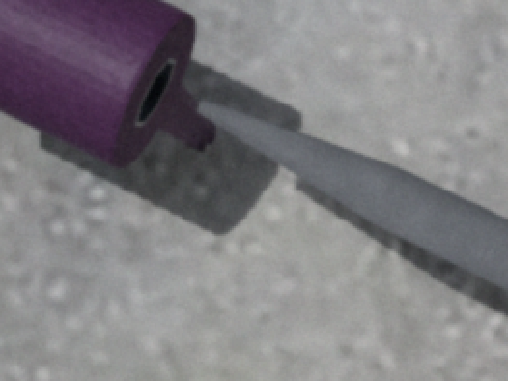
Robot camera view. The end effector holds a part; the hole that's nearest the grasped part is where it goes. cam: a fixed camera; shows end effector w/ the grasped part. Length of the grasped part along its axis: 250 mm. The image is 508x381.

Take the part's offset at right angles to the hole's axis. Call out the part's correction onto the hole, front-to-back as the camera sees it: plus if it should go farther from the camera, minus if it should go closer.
-2.4 mm
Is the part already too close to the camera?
No
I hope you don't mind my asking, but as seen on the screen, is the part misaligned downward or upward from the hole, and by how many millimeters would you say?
Upward, 1.0 mm
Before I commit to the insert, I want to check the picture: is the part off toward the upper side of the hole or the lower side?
It's off toward the upper side in the picture.
